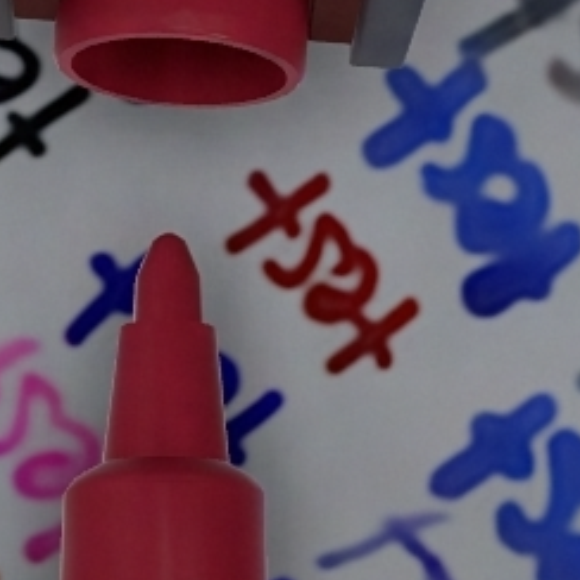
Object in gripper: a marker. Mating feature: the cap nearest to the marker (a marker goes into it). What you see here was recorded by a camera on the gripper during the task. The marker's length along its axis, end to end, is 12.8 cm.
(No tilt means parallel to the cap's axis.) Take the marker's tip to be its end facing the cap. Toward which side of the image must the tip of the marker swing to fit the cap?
Right
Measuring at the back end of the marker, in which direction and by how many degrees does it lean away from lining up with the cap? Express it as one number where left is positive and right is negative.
-3°
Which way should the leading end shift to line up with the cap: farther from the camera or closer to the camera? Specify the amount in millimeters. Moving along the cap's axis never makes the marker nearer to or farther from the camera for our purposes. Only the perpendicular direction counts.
8 mm closer
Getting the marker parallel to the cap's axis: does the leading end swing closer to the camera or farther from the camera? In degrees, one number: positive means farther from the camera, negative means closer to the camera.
-1
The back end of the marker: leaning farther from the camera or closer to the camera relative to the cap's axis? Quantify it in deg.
1° closer
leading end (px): (169, 229)
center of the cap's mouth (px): (179, 72)
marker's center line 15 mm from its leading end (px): (166, 452)
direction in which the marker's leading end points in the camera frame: [-0.01, -0.97, 0.24]
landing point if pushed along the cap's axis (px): (178, 106)
